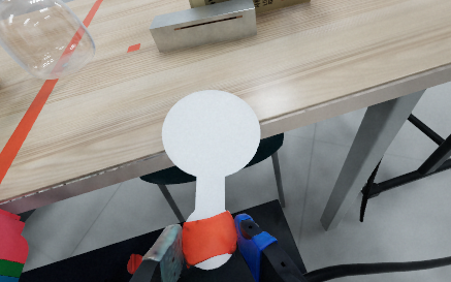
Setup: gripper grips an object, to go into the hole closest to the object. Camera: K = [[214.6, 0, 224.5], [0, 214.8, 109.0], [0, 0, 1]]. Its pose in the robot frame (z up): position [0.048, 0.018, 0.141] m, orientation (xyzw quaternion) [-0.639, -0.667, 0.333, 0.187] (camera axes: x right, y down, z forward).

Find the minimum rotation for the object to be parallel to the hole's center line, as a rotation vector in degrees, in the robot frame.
[2, -11, 3]
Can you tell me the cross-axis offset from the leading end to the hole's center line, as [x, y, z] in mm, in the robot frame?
[1.1, -7.8, 0.0]
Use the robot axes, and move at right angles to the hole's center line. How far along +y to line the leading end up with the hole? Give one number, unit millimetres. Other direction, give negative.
-7.8
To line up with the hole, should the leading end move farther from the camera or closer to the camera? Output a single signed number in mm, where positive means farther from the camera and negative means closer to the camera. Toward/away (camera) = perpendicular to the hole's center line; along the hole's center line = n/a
2.1
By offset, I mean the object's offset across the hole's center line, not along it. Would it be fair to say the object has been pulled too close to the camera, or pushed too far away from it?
pulled
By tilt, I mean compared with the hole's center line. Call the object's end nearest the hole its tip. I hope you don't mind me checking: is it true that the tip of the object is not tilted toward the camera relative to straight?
No
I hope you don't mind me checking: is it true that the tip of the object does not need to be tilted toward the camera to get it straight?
Yes
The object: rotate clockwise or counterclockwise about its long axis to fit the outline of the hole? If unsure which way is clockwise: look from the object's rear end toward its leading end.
Counterclockwise
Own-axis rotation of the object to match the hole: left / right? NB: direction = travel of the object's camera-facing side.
Left
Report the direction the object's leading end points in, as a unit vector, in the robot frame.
[-0.98, -0.09, 0.19]
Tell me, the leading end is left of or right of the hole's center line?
Right
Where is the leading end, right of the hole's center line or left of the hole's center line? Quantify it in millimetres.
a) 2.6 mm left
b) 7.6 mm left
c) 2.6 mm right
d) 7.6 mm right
d
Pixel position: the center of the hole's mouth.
[207, 23]
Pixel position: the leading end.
[212, 90]
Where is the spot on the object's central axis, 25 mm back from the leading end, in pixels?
[212, 116]
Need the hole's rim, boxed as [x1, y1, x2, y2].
[180, 16, 236, 28]
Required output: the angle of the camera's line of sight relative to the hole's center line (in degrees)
24
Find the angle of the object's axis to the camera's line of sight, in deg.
52
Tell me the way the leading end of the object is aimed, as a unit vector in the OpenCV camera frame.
[-0.01, -0.84, 0.54]
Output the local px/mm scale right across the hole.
0.8
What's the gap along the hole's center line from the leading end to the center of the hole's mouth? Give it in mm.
Unclear at this size: probably 117 to 148 mm. A closer look would help.
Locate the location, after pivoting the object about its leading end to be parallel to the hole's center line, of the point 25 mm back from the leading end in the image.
[212, 112]
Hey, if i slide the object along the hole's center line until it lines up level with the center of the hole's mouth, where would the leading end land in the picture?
[213, 21]
